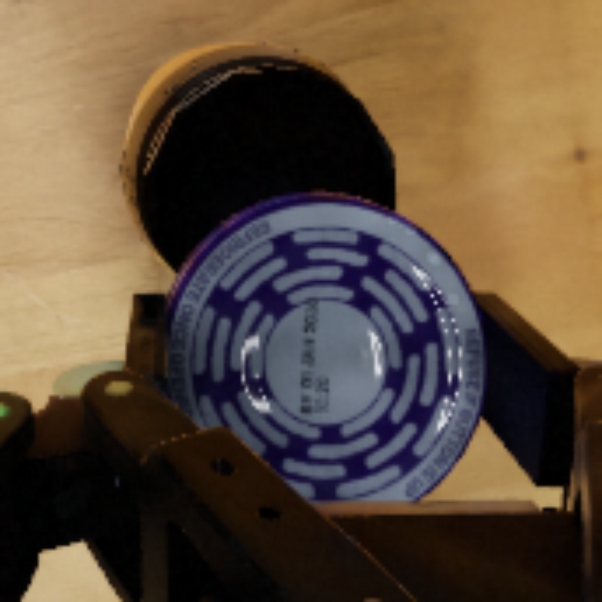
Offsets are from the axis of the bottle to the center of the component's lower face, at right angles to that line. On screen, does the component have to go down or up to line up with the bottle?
Up

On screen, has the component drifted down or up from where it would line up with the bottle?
Down

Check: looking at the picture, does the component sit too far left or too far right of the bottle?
Too far right

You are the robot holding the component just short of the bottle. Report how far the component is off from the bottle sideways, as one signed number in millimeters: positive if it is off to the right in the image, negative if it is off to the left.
+5.5 mm

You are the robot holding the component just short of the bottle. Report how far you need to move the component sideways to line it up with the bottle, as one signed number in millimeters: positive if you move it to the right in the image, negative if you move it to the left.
-5.5 mm

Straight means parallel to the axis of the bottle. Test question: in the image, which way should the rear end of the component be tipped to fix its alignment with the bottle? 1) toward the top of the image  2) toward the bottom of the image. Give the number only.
2

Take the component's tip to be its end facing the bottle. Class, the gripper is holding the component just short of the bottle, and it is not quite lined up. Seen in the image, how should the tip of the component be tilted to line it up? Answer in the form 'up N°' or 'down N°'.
up 10°

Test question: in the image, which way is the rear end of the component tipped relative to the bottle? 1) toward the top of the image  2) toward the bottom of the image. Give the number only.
1
